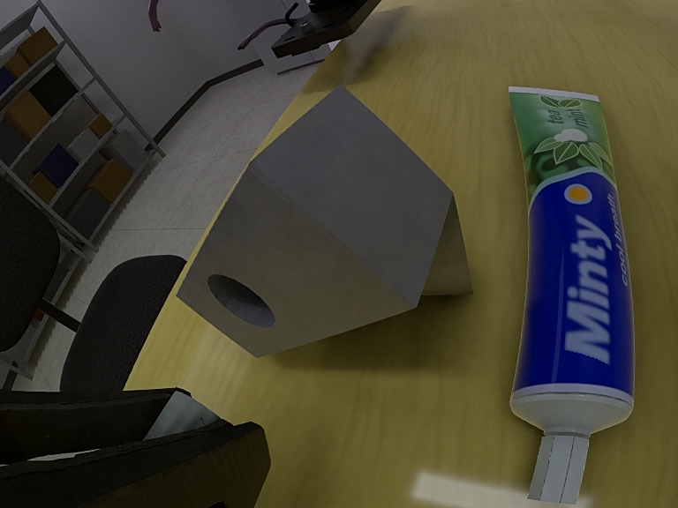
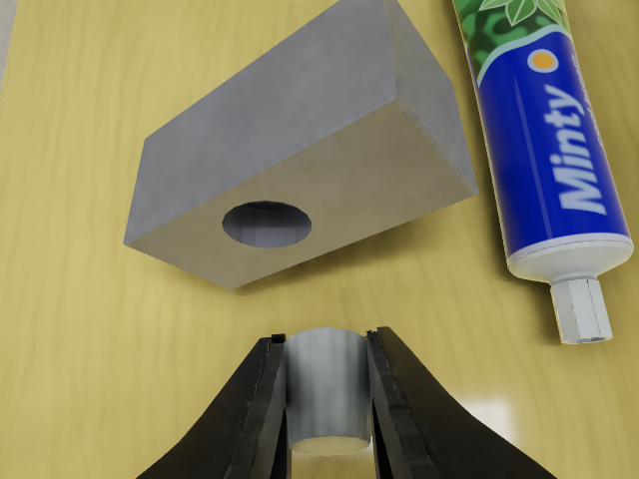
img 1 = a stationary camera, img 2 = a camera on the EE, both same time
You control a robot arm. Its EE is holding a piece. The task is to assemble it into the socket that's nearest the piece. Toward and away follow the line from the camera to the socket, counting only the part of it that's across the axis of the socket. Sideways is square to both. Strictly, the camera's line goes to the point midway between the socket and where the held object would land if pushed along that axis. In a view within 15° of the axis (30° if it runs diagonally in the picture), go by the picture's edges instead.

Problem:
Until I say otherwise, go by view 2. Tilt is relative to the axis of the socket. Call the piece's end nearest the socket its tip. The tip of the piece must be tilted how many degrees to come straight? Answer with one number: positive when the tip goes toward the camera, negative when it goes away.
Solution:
+6°

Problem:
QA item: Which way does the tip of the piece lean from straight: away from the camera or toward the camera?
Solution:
The tip leans 6° away from the camera.

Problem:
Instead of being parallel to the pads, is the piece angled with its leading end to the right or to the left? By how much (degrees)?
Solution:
0°

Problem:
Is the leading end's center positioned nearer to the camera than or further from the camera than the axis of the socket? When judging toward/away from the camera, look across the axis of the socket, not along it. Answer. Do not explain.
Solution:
nearer

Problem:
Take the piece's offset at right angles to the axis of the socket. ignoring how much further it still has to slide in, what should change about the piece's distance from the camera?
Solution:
make it farther

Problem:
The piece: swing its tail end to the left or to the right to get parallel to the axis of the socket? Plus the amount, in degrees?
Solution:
0°

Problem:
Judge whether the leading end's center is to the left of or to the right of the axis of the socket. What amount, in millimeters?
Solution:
right, 12 mm

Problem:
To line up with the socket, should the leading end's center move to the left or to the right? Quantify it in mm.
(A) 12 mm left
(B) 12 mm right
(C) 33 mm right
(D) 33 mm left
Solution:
A

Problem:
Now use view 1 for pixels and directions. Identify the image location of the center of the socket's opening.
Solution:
(240, 302)

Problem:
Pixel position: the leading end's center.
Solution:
(210, 416)

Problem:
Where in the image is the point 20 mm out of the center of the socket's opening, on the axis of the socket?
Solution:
(196, 366)

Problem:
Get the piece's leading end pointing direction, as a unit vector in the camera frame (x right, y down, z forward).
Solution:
[0.43, -0.60, 0.68]

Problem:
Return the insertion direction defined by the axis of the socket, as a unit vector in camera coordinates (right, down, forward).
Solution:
[0.40, -0.69, 0.61]

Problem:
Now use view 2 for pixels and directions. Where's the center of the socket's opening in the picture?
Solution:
(267, 226)

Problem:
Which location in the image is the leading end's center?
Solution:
(325, 345)

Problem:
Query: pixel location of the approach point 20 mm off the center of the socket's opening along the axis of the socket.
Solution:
(264, 306)

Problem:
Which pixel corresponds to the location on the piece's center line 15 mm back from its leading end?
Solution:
(328, 422)

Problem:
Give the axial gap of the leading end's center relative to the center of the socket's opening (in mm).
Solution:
29 mm

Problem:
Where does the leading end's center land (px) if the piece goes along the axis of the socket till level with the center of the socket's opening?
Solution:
(321, 223)

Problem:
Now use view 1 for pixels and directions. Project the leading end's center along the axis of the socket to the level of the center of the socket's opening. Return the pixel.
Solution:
(277, 309)

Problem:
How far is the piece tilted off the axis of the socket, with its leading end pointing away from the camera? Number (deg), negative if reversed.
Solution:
5

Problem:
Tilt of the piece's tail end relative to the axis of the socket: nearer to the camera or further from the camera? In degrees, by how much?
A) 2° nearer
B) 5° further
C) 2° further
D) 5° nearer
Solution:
D

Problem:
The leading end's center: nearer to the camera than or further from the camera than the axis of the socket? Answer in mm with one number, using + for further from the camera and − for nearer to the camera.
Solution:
-9
